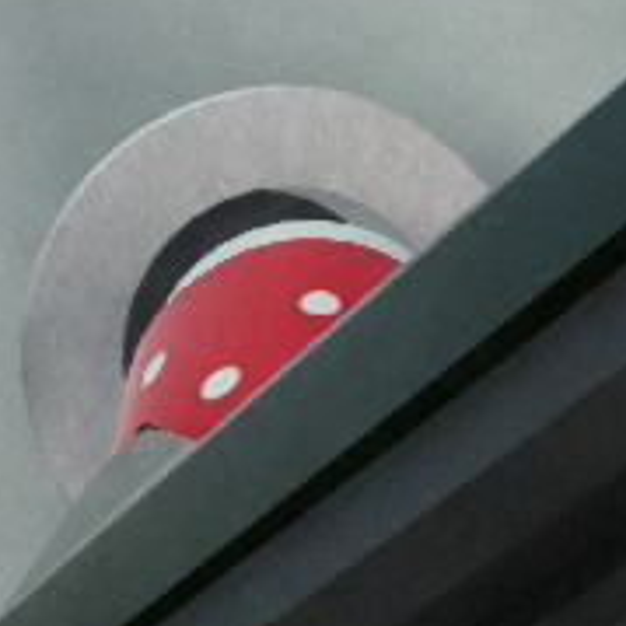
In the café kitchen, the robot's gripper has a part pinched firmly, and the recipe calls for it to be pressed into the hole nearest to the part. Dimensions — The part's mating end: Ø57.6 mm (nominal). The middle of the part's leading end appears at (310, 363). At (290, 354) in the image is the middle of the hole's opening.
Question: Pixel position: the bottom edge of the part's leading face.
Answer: (310, 489)

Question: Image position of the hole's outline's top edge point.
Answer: (290, 185)

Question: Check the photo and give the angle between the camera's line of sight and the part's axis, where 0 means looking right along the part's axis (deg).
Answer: 31°

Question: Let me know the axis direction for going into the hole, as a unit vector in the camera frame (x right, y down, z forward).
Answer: [-0.22, -0.10, 0.97]

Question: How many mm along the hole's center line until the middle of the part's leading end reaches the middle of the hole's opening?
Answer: Hard to tell when looking along the axis: about 0 to 20 mm. A look from the side would help.

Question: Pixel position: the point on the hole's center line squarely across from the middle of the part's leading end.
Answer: (304, 363)

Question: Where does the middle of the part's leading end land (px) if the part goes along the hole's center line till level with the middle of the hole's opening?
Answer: (296, 354)

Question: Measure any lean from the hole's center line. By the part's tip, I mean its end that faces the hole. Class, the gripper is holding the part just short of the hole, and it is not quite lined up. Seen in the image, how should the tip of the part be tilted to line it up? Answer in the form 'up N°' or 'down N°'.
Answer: down 25°

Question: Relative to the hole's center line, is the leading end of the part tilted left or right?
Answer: Right

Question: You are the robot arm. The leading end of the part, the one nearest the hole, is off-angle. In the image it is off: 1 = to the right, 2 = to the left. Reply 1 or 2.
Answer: 1
